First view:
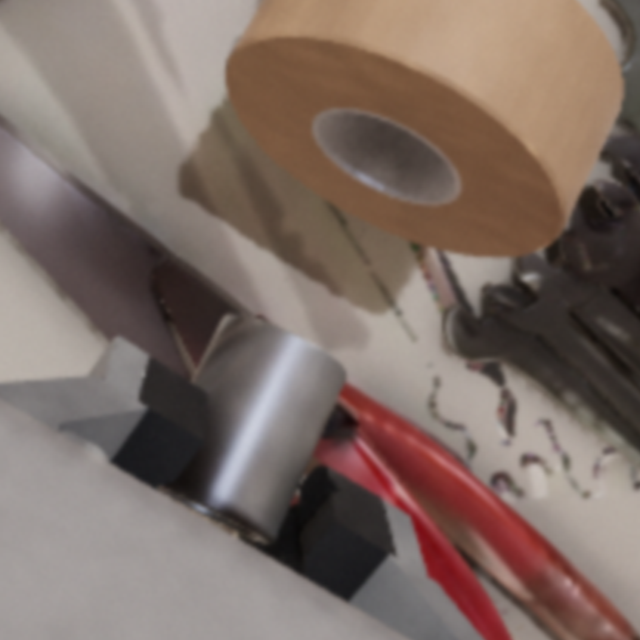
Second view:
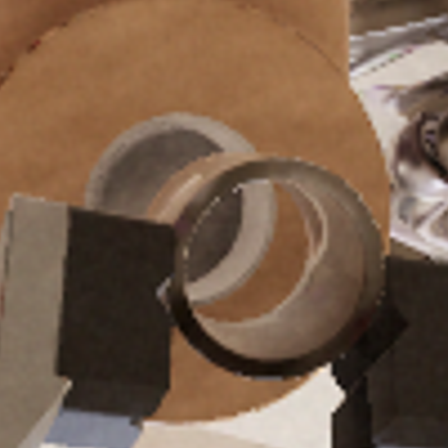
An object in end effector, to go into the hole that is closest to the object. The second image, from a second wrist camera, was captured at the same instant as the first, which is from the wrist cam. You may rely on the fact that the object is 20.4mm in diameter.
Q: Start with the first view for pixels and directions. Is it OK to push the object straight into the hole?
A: Not yet. Tilt the object's back end 3° left, pivoting on its leading end. Move the object 2 mm away from the camera. Then slide it straight in.
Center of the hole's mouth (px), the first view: [384, 158]
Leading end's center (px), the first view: [285, 345]
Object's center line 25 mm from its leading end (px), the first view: [211, 503]
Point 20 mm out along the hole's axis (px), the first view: [326, 265]
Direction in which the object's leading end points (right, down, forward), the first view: [0.43, -0.87, 0.25]
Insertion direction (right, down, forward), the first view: [0.48, -0.85, 0.24]
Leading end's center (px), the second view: [233, 246]
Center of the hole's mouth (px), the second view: [180, 211]
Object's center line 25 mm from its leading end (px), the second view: [273, 269]
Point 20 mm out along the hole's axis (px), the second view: [208, 220]
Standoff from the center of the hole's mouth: 34 mm
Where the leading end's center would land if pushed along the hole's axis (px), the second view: [180, 227]
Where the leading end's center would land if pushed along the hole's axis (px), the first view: [388, 154]

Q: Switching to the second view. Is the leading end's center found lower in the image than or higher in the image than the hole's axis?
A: Lower

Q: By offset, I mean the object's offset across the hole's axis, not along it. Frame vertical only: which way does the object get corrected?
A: Toward the top
